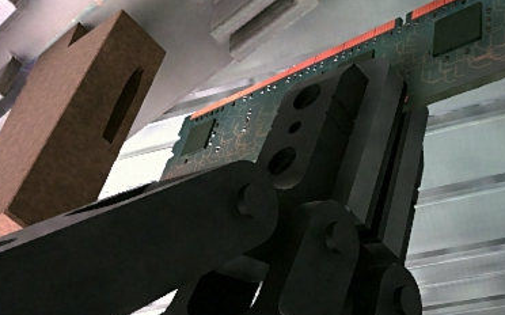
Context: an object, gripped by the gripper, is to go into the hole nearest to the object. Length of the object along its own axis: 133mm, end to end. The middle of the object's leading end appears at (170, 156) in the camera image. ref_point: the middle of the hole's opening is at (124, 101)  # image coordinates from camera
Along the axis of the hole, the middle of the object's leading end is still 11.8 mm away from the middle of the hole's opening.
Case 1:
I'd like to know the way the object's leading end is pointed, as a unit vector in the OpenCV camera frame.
[-0.65, 0.33, 0.68]
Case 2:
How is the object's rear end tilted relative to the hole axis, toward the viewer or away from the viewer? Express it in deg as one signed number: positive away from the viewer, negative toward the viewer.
-1
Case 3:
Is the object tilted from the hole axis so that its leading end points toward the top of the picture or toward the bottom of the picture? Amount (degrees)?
1° up
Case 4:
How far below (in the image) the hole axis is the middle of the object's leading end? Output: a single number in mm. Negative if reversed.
+20.6
